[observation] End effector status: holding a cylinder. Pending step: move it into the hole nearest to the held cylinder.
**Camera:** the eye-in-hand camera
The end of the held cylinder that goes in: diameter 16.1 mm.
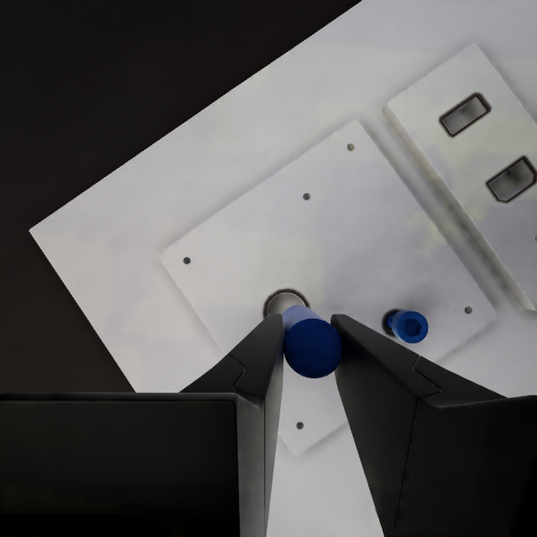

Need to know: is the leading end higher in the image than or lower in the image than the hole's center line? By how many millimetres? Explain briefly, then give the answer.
Leading end at (298, 324), hole at (286, 312)
Gap along the axis ≈ 15.4 mm
Pushed straight in, it lands at (296, 319)
Its miss has a component of 7.4 px down in the image
Scale that way ≈ 2.23 px/mm
Offset = 7.4 / 2.23 = 3.3 mm
So: 3.3 mm lower
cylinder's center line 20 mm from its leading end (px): (303, 331)
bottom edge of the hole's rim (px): (286, 332)
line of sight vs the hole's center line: 6 degrees
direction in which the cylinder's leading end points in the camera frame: [0.01, 0.04, 1.00]
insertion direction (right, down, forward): [0.02, 0.03, 1.00]
